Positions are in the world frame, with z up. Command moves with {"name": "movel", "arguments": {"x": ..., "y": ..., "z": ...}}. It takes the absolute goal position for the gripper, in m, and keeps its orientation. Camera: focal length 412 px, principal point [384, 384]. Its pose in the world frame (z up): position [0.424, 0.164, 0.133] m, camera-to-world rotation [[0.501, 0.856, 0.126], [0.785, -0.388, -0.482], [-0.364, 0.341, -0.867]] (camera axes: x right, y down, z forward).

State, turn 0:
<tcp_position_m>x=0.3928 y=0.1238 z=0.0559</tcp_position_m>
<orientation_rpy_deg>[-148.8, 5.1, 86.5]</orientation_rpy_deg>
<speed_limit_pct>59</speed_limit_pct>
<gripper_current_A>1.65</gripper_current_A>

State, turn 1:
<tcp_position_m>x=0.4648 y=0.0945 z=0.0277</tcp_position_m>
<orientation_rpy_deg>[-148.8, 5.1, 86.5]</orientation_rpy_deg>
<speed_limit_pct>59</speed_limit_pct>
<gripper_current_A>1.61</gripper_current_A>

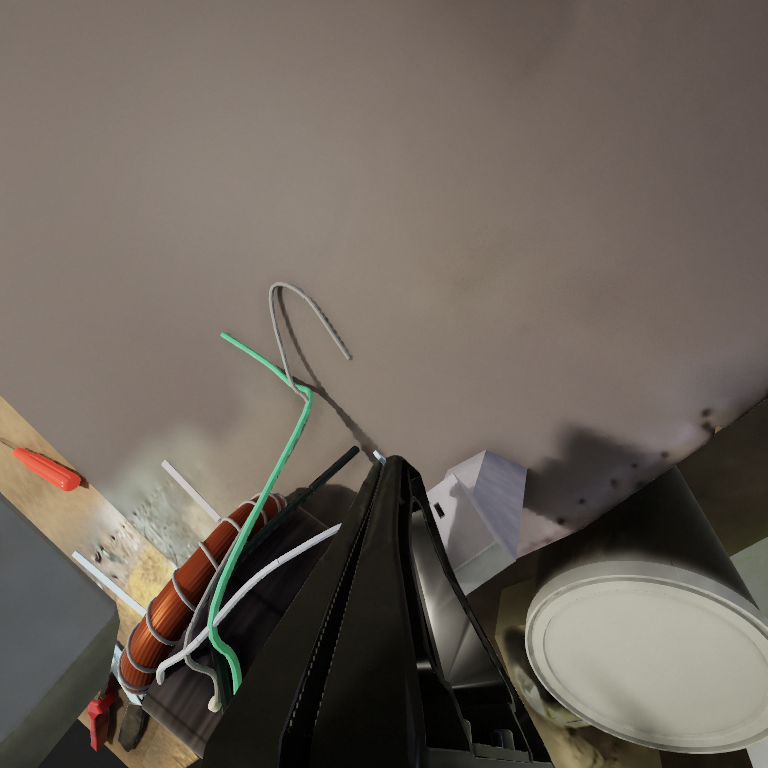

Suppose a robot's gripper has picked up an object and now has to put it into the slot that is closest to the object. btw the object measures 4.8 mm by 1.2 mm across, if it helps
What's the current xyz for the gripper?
x=0.4648 y=0.0945 z=0.0277
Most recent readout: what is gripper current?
1.61 A
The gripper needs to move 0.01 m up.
{"name": "movel", "arguments": {"x": 0.4648, "y": 0.0945, "z": 0.0377}}
